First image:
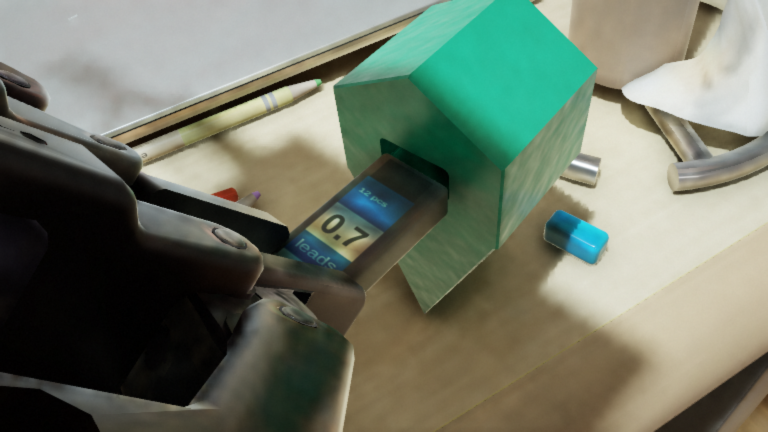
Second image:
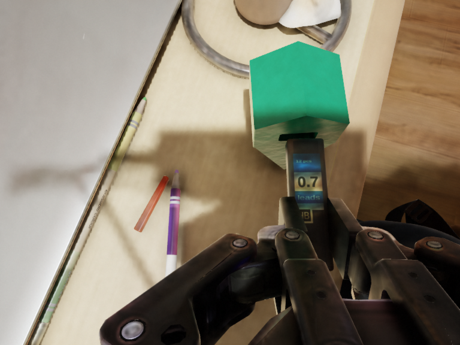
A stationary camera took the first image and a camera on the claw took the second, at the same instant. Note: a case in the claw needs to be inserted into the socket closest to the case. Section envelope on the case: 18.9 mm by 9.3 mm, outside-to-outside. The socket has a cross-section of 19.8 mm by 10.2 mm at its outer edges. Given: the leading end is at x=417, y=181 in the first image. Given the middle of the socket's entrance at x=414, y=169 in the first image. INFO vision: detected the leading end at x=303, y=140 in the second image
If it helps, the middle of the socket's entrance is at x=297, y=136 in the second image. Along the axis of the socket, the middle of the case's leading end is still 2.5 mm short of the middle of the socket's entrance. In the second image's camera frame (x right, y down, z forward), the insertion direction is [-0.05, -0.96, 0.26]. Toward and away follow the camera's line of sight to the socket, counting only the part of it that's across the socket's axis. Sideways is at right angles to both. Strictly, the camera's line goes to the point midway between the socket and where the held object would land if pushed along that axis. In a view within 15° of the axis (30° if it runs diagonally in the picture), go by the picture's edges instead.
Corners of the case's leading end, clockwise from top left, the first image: x=385, y=148, x=450, y=186, x=450, y=214, x=388, y=176
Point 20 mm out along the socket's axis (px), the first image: x=357, y=224
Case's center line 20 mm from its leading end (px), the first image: x=357, y=235
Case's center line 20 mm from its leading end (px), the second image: x=306, y=177
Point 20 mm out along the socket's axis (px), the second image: x=301, y=173
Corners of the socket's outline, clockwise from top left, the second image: x=279, y=134, x=318, y=132, x=314, y=139, x=278, y=141
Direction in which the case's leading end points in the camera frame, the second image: [0.00, -0.96, 0.27]
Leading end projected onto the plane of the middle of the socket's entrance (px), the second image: x=303, y=136
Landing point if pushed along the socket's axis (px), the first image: x=424, y=174
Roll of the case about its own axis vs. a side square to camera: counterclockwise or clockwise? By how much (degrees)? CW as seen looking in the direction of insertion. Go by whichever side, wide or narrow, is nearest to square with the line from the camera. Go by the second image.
11° clockwise
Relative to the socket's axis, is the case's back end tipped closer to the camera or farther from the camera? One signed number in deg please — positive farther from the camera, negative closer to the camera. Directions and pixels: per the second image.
-1
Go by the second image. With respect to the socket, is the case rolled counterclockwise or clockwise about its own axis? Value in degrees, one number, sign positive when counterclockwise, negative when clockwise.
0
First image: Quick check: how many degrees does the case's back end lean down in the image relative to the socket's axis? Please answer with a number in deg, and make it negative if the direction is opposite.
-3
